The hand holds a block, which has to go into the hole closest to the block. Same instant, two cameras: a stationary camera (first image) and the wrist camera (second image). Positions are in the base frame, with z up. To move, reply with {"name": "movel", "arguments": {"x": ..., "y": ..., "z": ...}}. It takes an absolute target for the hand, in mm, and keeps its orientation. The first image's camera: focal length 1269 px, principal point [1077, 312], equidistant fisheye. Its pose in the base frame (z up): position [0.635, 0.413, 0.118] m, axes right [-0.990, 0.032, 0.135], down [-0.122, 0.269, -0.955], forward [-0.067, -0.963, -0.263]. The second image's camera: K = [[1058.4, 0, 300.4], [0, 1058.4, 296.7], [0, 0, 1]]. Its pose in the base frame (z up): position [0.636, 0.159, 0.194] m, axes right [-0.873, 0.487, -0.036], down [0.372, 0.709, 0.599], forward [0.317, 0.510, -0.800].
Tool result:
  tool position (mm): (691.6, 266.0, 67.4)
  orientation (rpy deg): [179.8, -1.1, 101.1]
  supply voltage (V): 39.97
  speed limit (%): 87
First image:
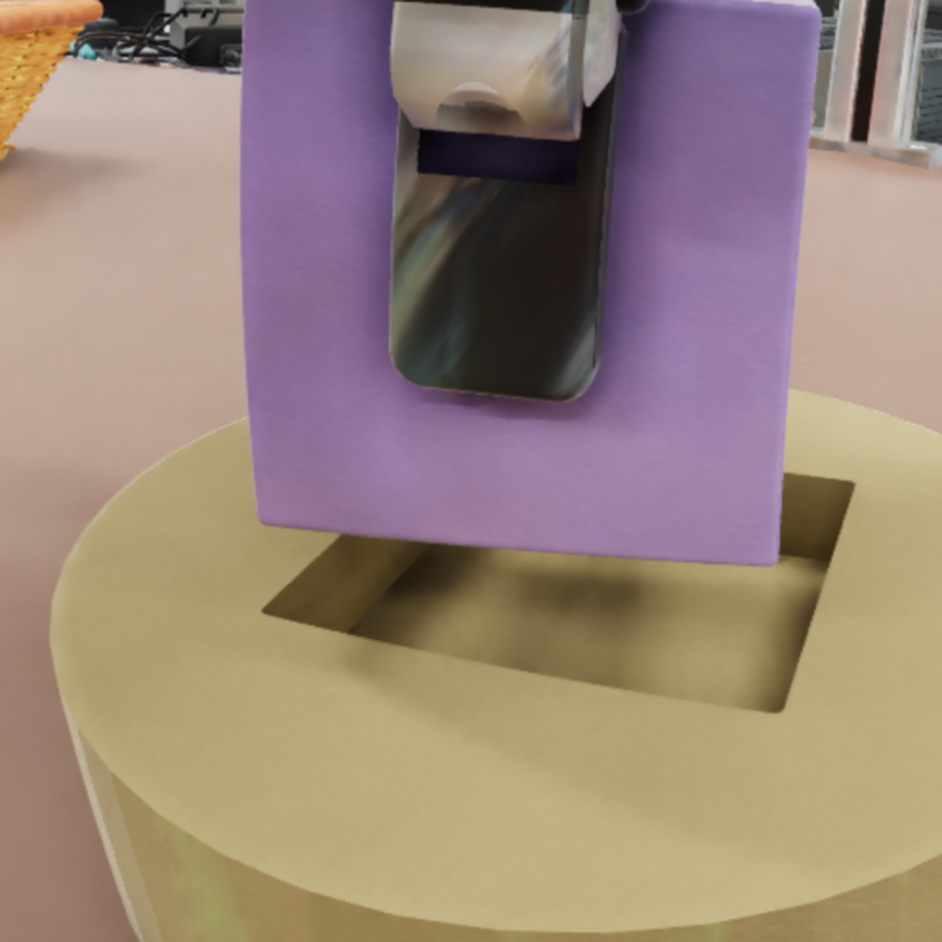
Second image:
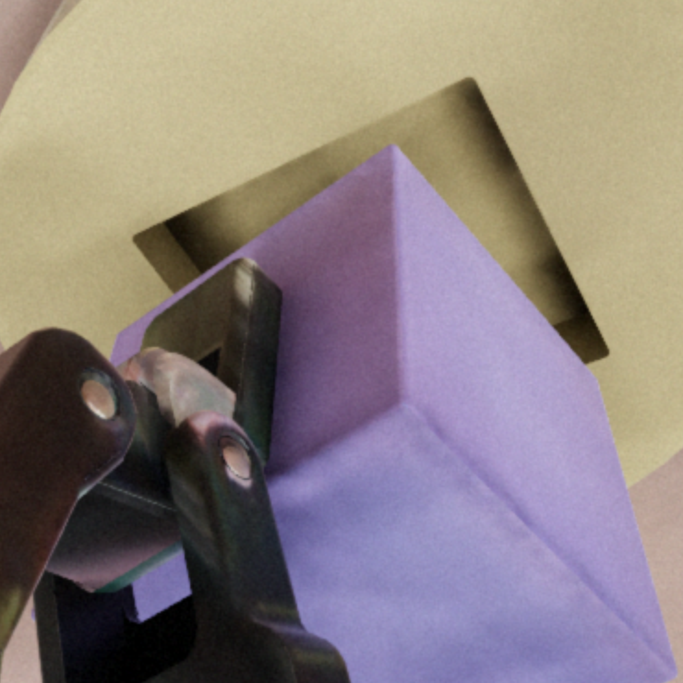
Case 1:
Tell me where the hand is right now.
(691.6, 266.0, 67.4)

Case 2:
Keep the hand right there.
{"name": "movel", "arguments": {"x": 691.6, "y": 266.0, "z": 67.4}}

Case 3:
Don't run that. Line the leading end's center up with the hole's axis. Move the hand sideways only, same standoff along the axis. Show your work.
Now at (691.6, 266.0, 67.4)
Move by (-4.9, -0.9, 0.0)
x: 691.6 - 4.9 = 686.7
y: 266.0 - 0.9 = 265.1
z: 67.4 + 0.0 = 67.4
=> {"name": "movel", "arguments": {"x": 686.7, "y": 265.1, "z": 67.4}}
